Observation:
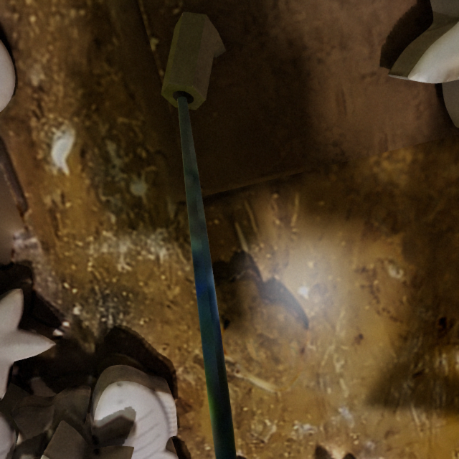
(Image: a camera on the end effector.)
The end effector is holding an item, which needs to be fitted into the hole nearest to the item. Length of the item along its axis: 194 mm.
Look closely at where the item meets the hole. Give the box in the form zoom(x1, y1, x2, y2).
zoom(110, 50, 220, 160)
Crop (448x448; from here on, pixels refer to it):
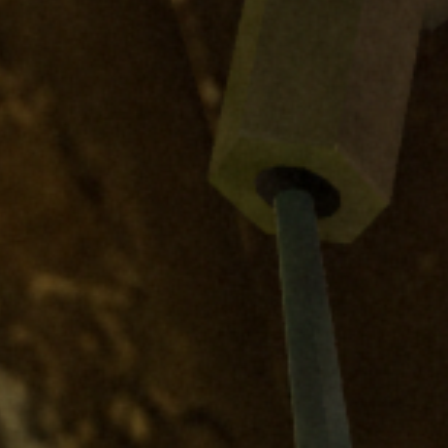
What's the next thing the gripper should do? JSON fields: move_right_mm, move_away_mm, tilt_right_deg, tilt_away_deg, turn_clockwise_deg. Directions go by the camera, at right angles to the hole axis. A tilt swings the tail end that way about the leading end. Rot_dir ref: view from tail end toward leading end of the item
{"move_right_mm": 0.3, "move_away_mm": 2.1, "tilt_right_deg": -16, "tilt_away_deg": 1, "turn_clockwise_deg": 0}
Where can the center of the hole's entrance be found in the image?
(297, 193)
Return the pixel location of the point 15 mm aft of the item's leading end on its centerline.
(312, 354)
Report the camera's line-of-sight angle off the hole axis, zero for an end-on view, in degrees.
58°
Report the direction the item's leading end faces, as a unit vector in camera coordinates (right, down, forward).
[-0.14, -0.98, 0.16]
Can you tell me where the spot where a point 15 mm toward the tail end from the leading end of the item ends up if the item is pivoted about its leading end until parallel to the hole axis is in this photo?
(264, 349)
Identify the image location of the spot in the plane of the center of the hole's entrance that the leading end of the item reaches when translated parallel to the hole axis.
(297, 179)
